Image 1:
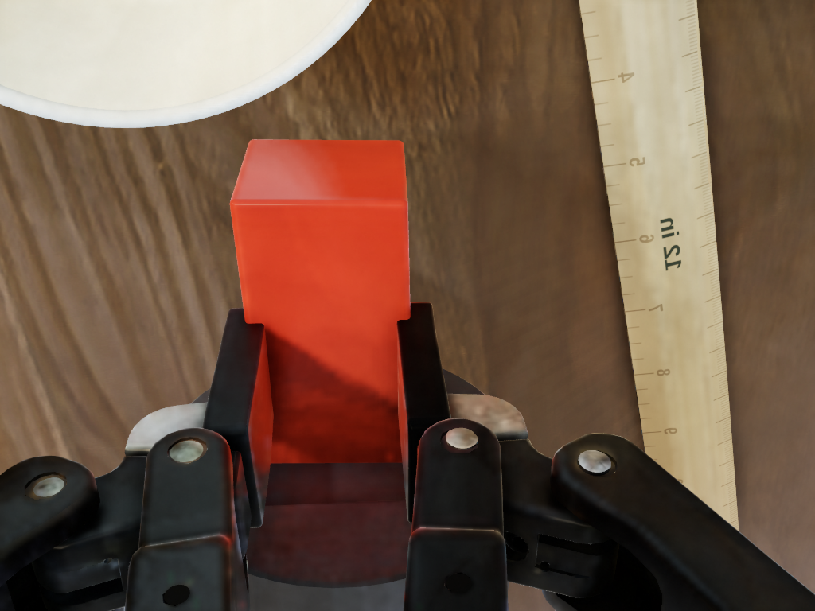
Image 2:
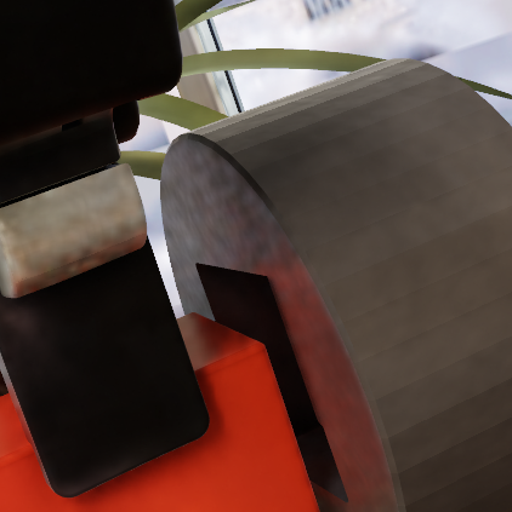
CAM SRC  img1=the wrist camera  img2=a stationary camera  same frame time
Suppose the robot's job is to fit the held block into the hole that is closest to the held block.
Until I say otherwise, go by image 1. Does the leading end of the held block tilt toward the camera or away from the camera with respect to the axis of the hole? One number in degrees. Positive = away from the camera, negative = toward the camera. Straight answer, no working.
0.2
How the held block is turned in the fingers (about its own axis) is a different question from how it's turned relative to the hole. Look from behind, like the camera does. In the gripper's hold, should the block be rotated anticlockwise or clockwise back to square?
It should be rotated anticlockwise by 1.8 degrees.
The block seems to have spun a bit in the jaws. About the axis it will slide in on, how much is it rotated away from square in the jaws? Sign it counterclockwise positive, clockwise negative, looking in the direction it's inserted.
-1.8°
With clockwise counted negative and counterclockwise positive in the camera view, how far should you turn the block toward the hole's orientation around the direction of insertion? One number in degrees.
+3.2°
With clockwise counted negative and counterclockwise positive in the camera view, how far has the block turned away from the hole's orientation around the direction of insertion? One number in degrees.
-3.2°
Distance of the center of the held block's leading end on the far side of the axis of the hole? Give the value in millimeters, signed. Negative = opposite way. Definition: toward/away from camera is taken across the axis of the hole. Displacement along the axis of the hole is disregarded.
5
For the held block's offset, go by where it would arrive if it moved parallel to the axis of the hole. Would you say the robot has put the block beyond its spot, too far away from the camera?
Yes
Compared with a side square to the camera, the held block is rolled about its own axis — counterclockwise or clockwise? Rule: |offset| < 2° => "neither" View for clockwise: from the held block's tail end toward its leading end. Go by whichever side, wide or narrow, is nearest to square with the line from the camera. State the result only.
Clockwise
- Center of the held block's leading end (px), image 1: [340, 419]
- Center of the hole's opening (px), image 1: [342, 447]
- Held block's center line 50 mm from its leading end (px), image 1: [335, 202]
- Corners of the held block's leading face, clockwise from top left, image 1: [276, 379], [409, 379], [413, 464], [262, 465]
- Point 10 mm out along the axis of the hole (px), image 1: [341, 408]
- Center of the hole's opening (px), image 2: [265, 373]
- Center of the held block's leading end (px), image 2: [257, 413]
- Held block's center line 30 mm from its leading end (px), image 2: [67, 500]
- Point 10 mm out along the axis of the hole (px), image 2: [205, 400]
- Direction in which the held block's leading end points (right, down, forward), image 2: [0.88, -0.36, 0.31]
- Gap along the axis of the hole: 3 mm
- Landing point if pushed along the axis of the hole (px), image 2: [277, 404]
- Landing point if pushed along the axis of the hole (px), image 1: [340, 432]
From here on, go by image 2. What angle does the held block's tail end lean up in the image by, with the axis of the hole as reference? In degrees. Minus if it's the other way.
0.0
